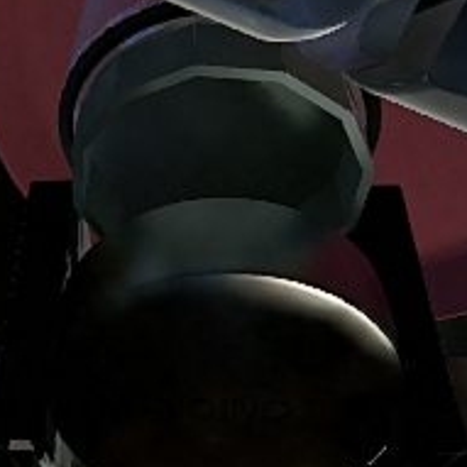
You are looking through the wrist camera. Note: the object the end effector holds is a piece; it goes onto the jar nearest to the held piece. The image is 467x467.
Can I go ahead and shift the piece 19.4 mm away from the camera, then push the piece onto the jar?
No. That move goes the wrong way. Swing the piece's back end 9 degrees away from the camera, pivoting on its leading end. Move the piece 19.4 mm towards the camera. Then guide it straight on.

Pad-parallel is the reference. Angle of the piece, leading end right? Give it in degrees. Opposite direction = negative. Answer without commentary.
0

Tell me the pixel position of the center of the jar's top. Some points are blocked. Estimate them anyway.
(219, 189)

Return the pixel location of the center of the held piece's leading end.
(221, 327)

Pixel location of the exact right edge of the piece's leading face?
(385, 323)

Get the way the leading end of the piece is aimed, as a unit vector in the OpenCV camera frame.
[0.03, -0.51, 0.86]

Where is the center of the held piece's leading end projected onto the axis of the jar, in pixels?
(221, 229)

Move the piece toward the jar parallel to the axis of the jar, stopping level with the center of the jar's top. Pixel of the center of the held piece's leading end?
(219, 287)

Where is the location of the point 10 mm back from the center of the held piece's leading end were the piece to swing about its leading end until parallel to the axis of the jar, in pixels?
(223, 396)
